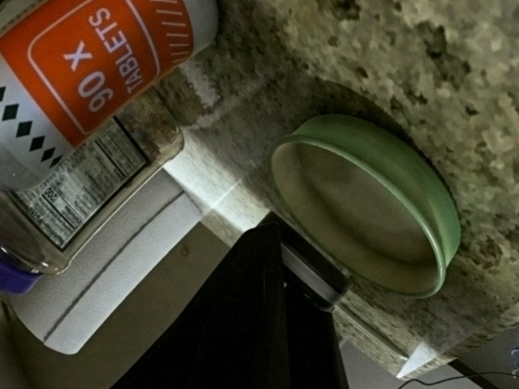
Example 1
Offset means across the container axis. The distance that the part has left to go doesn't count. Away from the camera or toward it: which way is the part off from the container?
away
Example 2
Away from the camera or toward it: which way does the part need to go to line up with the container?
toward
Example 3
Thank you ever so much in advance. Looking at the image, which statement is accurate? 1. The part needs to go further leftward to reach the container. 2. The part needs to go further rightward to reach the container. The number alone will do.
2
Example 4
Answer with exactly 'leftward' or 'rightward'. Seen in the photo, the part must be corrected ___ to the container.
rightward
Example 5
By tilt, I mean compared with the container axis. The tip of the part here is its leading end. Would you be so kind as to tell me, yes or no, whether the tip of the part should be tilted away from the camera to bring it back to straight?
Yes
